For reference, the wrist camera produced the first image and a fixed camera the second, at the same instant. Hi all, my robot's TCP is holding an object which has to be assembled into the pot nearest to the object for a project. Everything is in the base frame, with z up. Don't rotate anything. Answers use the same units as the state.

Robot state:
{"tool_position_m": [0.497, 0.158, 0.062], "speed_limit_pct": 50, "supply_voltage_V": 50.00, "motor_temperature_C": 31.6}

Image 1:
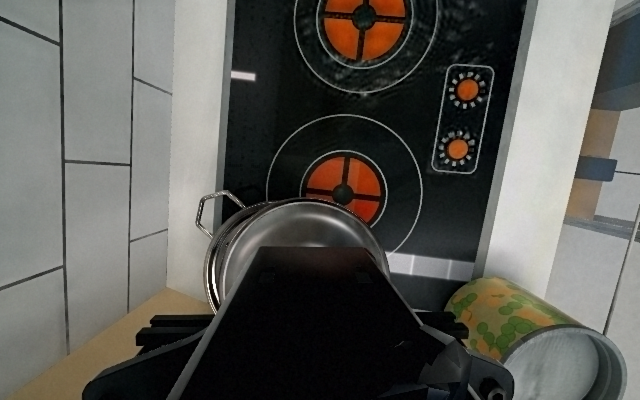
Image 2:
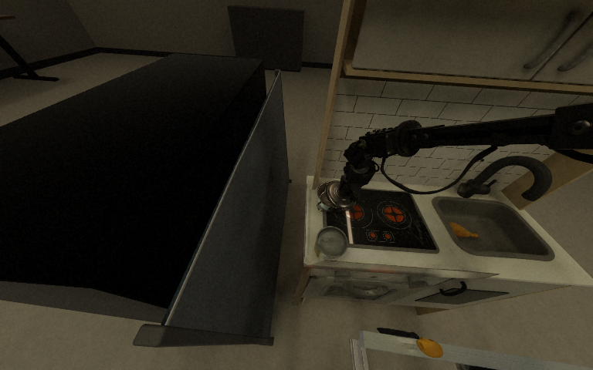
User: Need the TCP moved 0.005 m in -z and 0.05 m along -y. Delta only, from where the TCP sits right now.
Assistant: [0.000, -0.050, -0.005]
